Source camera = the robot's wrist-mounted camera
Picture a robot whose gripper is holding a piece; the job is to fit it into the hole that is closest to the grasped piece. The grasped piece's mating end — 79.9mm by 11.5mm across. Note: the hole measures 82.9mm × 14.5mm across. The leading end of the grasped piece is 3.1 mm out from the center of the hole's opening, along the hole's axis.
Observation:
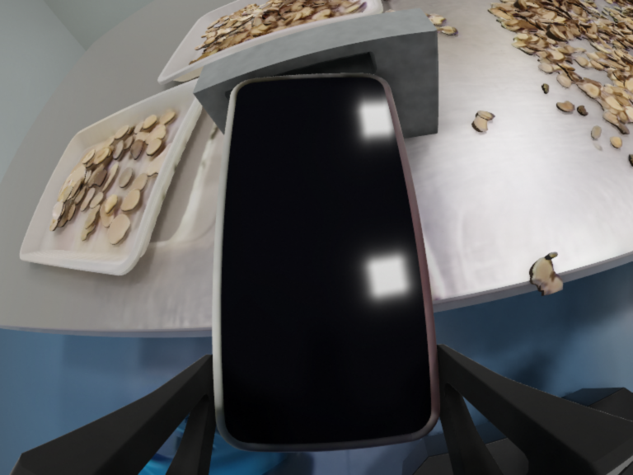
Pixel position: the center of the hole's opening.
[298, 79]

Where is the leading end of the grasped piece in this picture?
[310, 80]

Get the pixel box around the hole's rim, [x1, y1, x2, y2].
[222, 50, 377, 110]

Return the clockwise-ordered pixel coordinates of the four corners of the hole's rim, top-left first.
[222, 92], [373, 50], [377, 73], [234, 110]

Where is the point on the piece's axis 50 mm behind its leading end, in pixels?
[314, 158]

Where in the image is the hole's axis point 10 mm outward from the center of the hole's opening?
[298, 90]

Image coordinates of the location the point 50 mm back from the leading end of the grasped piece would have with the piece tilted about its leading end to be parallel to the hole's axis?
[312, 148]

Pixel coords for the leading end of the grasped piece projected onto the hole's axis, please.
[298, 83]

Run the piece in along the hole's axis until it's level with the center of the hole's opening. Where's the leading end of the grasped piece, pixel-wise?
[309, 77]

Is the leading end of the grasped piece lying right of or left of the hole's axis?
right

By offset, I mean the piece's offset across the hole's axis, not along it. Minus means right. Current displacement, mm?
-6 mm

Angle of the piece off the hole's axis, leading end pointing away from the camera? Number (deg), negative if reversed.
-8

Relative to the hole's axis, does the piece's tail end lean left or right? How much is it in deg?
right, 1°

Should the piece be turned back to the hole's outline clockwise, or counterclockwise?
counterclockwise

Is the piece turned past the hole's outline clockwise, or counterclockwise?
clockwise

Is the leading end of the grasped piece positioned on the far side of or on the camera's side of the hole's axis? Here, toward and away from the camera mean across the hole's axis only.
camera's side

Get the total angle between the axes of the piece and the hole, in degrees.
8°
